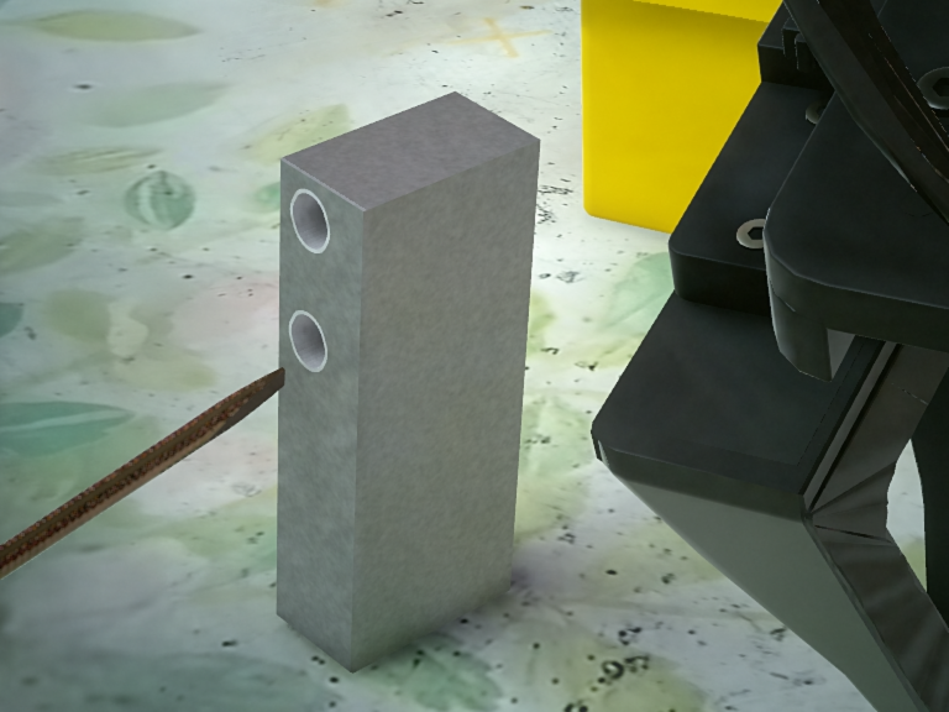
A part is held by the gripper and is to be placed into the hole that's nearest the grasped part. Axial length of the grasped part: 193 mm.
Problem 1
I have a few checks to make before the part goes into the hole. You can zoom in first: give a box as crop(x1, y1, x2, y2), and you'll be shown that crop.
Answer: crop(170, 300, 360, 490)
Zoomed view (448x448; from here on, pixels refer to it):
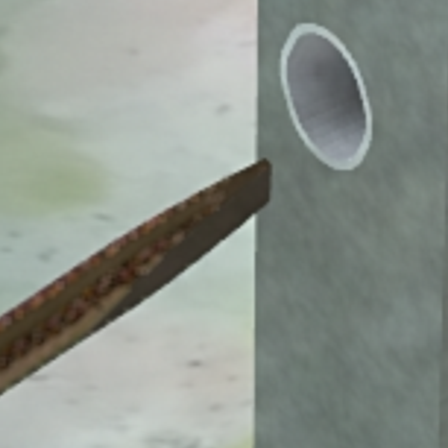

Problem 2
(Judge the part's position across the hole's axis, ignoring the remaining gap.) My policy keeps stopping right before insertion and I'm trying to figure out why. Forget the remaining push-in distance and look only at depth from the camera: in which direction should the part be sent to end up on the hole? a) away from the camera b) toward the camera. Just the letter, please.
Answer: b

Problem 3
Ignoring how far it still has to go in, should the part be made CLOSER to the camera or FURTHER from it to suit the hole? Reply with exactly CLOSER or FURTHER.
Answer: CLOSER

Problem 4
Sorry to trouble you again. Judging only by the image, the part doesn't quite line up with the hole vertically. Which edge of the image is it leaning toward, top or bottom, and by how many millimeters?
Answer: Bottom, 4.2 mm

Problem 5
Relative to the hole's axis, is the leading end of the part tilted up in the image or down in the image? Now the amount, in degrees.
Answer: 9 degrees up

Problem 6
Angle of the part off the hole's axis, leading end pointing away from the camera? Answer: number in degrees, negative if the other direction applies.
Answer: -8

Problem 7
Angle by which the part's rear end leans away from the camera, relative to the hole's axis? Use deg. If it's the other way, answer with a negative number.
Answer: +8

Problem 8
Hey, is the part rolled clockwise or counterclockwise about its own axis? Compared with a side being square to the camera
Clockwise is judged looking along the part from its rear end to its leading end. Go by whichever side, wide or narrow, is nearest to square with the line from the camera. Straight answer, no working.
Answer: Counterclockwise

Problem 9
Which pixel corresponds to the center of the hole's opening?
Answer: [325, 96]

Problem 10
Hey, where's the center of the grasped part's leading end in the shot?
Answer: [267, 179]

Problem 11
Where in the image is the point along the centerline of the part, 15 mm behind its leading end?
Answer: [120, 276]

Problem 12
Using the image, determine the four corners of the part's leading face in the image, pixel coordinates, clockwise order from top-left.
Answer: [263, 155], [272, 163], [271, 203], [262, 194]

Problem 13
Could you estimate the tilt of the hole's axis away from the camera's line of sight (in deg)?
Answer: 58

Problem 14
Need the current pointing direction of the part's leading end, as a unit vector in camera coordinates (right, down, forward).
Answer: [0.74, -0.51, 0.44]

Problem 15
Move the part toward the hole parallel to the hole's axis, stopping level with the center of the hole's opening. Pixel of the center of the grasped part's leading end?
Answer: [303, 163]
